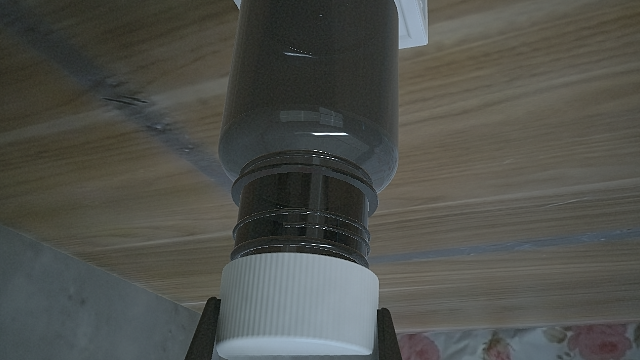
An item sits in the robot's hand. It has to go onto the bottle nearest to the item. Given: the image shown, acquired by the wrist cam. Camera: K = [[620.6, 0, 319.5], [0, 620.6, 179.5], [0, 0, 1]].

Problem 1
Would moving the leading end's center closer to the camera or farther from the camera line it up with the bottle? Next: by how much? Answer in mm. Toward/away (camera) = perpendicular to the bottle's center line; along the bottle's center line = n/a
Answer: Closer, 2 mm
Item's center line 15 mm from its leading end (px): [296, 342]
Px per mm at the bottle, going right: 4.2
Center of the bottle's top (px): [299, 268]
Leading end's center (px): [300, 278]
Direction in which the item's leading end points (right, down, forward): [0.05, -0.89, 0.44]
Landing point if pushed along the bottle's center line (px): [301, 271]
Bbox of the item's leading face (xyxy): [222, 251, 378, 300]
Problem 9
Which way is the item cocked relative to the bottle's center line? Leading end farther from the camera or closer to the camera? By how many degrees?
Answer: 0°
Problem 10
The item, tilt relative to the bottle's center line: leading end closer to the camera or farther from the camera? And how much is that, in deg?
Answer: 0°
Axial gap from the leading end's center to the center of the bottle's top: 2 mm
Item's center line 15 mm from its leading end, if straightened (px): [295, 341]
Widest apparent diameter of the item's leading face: 157 px
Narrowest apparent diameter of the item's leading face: 47 px
